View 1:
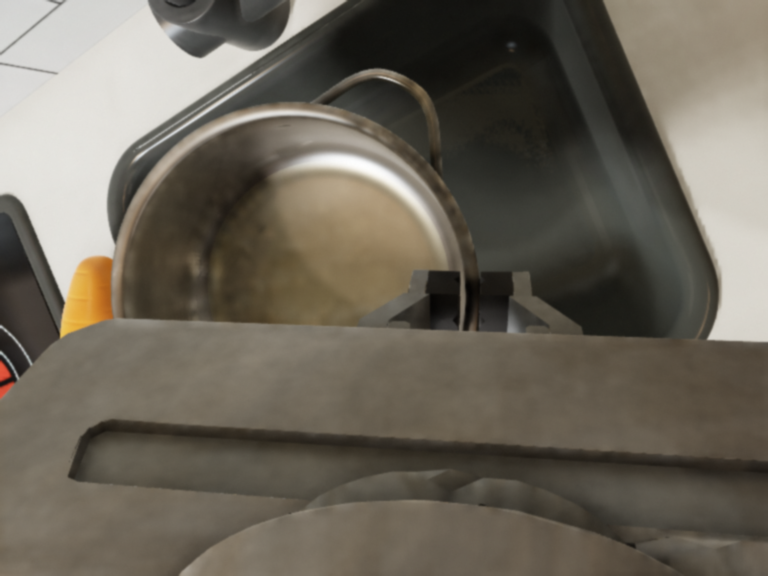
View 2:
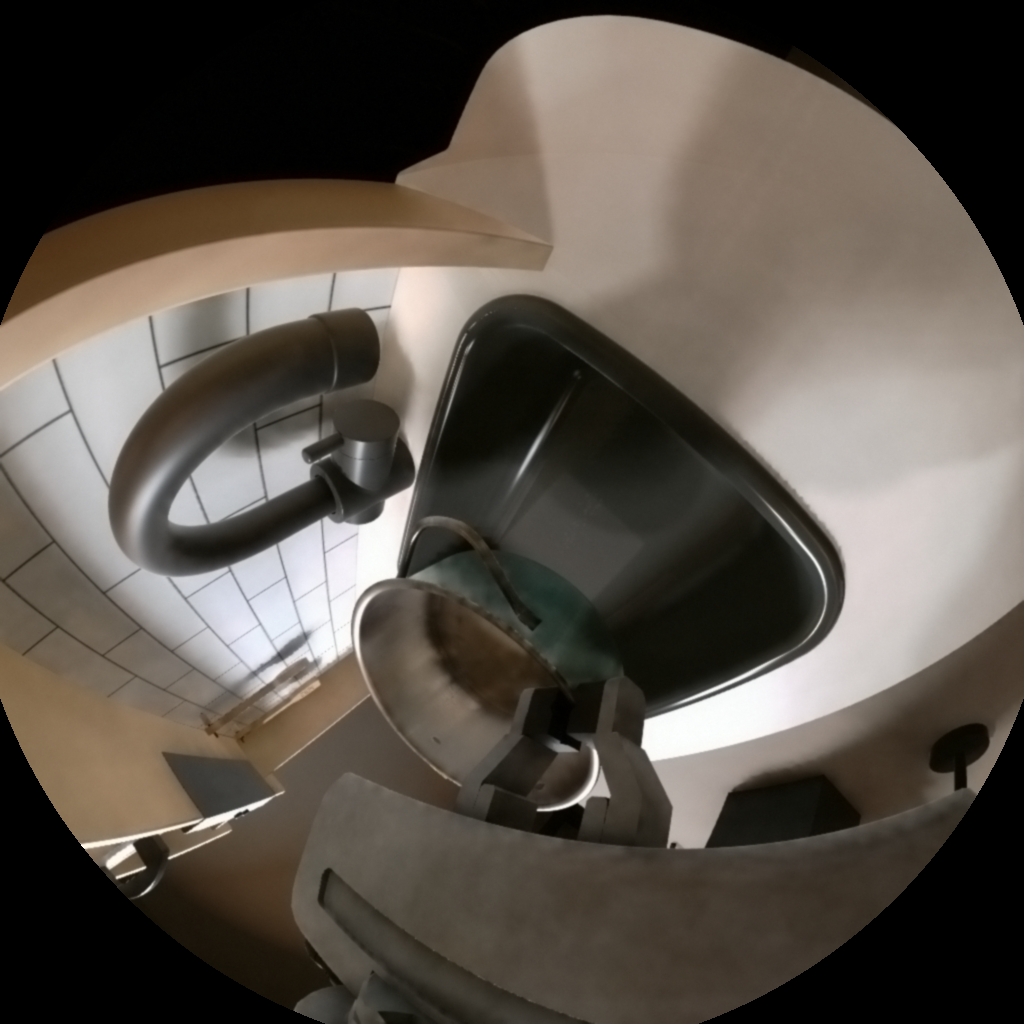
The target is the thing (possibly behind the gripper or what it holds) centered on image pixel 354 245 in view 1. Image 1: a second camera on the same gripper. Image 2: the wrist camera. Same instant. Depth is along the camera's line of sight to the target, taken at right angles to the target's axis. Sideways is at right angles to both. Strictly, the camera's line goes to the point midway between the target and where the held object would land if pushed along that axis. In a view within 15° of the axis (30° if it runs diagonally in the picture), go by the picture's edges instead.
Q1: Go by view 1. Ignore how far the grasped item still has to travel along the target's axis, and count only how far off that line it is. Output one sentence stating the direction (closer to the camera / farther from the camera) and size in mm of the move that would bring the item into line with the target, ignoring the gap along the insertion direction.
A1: Move it 8 mm closer to the camera.

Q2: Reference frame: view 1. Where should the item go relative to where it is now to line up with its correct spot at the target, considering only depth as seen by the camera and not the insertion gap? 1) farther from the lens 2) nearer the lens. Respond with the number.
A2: 2

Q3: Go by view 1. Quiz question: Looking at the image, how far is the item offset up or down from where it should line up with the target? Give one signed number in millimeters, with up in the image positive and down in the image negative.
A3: -12 mm

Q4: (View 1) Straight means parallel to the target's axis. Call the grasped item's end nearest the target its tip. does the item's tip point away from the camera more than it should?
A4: yes

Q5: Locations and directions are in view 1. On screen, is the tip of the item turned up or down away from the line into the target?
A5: down

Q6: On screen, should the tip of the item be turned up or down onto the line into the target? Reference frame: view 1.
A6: up

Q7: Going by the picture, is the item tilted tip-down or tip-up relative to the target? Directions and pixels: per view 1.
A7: tip-down
